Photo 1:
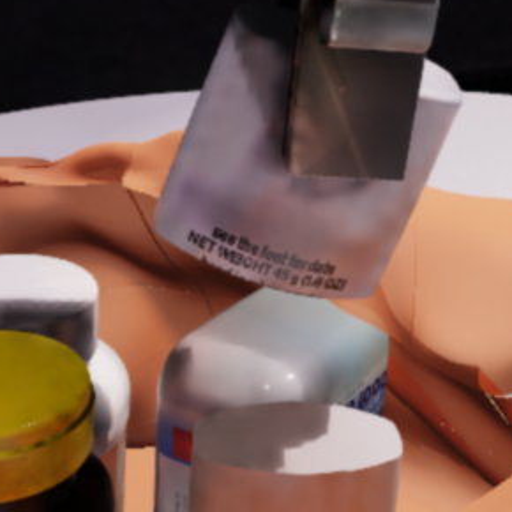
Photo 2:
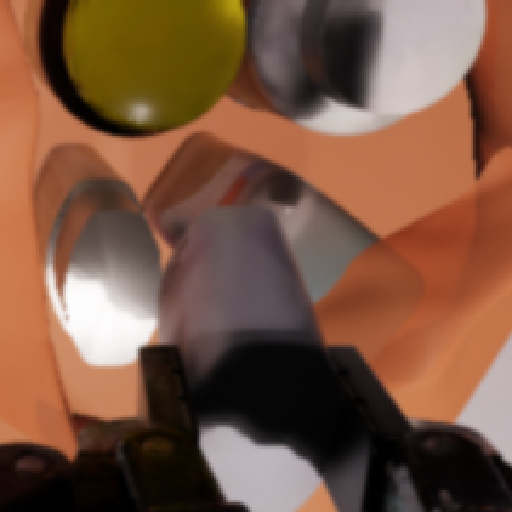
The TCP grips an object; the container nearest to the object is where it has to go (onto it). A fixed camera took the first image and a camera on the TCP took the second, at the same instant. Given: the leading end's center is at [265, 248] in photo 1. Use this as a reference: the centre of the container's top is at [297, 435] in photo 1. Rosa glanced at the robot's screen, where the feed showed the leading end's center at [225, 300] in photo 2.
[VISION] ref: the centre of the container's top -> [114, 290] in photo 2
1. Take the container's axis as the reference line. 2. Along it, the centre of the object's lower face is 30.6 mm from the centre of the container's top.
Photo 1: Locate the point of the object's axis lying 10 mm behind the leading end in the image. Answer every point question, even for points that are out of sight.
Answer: [283, 206]

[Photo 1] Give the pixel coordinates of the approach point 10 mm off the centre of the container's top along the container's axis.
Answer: [301, 390]

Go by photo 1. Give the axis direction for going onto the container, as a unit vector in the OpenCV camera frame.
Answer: [-0.08, 0.93, 0.36]

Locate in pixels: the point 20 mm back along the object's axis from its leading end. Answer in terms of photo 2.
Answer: [238, 357]

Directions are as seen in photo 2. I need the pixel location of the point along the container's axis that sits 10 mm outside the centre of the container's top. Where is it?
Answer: [120, 302]

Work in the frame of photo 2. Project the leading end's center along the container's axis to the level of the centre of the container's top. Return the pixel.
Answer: [193, 263]

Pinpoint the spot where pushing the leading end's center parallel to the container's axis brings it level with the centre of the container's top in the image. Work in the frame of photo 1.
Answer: [256, 382]

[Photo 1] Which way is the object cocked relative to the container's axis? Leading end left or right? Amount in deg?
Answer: 17 degrees left

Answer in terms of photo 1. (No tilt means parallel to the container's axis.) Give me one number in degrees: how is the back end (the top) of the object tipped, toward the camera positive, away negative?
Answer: +4°

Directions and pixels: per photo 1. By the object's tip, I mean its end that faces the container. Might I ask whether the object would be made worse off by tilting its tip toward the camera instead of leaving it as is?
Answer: No

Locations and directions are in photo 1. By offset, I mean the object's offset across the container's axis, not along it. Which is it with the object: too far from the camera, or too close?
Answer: Too far from the camera, 18.6 mm.

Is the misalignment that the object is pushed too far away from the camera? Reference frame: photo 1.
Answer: Yes
